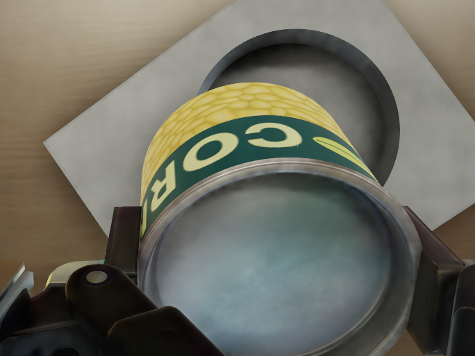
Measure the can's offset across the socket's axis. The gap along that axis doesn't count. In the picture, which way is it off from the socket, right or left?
left
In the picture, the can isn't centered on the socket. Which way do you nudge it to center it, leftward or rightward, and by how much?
Rightward, 15 mm
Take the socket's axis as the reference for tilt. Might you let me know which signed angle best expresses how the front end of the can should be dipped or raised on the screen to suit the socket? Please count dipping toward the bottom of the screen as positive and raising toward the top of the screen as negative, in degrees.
+25°
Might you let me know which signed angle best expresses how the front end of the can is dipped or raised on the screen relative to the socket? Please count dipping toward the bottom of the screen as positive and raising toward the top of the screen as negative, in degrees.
-25°
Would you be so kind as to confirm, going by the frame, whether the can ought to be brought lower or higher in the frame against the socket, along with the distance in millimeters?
Higher, 16 mm
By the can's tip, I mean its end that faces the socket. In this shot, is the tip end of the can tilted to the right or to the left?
It's tilted to the left.
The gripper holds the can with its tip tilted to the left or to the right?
The tip is tilted to the left.
